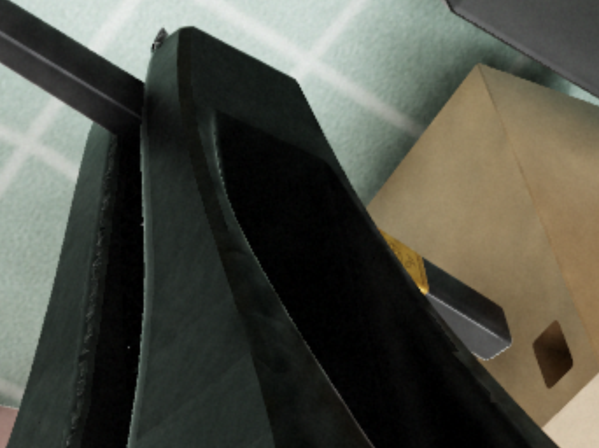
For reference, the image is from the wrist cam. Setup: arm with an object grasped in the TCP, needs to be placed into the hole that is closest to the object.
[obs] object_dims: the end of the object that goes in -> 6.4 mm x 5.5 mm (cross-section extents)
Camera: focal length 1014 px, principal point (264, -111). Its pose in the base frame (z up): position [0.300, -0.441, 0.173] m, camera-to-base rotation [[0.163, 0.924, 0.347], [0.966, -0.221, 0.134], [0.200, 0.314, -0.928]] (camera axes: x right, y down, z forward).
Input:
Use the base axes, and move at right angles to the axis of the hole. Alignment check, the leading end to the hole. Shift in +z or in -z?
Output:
+z

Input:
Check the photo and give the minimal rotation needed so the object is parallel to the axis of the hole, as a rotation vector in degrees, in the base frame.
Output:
[1, 0, 16]

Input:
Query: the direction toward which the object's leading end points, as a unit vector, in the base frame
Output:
[0.77, 0.64, -0.01]

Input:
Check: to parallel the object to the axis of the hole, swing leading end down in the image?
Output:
No

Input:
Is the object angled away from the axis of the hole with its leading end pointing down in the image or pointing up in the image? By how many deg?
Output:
12° down

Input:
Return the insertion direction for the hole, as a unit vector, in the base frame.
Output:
[0.57, 0.82, 0.00]

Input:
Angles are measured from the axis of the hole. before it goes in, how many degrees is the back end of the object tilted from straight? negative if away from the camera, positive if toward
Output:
+10°

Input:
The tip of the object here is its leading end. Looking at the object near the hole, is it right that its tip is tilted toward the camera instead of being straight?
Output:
No

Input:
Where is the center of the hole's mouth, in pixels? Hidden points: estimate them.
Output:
(552, 354)

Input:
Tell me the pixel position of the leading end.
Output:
(496, 335)

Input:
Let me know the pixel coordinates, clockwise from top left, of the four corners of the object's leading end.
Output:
(476, 325), (504, 306), (516, 345), (487, 364)

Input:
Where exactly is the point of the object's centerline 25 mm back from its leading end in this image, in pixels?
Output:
(374, 260)

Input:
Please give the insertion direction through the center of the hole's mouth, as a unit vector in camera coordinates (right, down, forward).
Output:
[0.89, 0.34, 0.31]

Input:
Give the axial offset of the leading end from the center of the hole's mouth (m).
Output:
0.0099

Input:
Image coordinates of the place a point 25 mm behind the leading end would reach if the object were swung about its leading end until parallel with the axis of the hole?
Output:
(346, 296)

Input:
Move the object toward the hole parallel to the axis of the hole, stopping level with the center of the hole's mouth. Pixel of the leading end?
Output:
(551, 349)

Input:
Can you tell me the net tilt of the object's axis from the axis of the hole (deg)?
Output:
16
